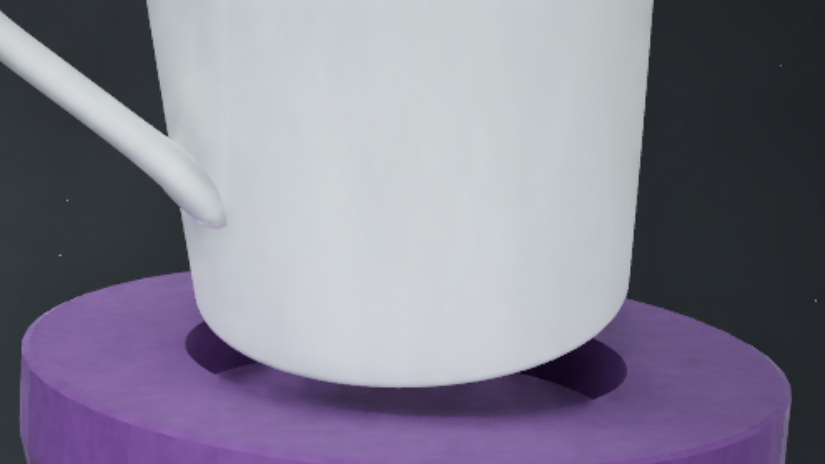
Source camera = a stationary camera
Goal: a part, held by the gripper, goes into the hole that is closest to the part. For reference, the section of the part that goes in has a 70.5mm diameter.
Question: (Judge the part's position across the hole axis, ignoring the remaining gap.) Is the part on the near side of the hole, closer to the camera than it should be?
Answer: Yes
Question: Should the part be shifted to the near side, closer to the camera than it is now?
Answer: No
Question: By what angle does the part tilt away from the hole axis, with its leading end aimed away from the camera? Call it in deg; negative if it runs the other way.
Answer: 13
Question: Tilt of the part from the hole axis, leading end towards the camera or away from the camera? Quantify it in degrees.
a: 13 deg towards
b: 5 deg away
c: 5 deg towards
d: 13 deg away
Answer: d
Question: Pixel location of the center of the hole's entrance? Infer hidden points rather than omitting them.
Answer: (405,352)
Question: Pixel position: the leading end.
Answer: (411,285)
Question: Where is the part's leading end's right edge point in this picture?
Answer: (629,282)
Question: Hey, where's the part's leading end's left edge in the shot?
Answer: (196,288)
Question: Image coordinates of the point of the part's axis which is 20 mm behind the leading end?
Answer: (407,171)
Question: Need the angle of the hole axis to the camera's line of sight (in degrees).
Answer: 75
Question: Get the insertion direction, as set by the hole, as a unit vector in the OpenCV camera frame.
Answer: [-0.05, 0.97, 0.24]
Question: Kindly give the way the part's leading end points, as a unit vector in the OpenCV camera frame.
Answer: [0.05, 0.89, 0.46]
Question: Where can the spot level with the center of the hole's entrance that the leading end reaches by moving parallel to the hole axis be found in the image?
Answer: (406,358)
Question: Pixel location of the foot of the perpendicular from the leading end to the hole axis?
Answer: (410,280)
